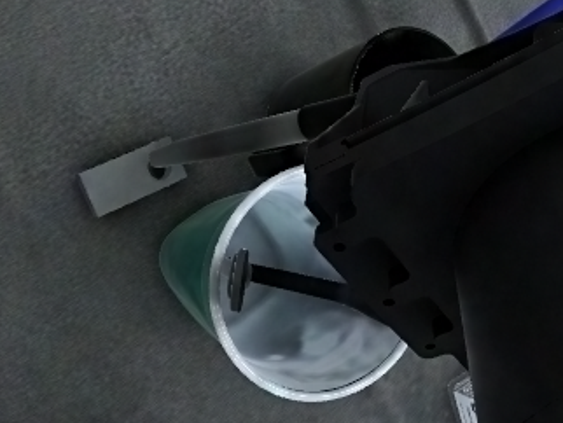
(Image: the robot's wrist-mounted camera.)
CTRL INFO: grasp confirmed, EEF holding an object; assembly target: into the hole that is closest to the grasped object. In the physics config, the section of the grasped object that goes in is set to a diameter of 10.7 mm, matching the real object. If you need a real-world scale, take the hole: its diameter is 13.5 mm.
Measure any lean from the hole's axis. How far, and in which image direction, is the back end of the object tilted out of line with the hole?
19° to the right
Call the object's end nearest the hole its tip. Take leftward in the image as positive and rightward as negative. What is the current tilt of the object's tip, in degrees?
19°
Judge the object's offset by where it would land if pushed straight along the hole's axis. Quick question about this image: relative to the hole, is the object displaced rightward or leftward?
It's displaced leftward.
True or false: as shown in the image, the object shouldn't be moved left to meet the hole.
True
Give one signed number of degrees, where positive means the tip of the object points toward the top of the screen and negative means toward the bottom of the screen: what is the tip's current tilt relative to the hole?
-7
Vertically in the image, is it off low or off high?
High
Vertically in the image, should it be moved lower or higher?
Lower
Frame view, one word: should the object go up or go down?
down
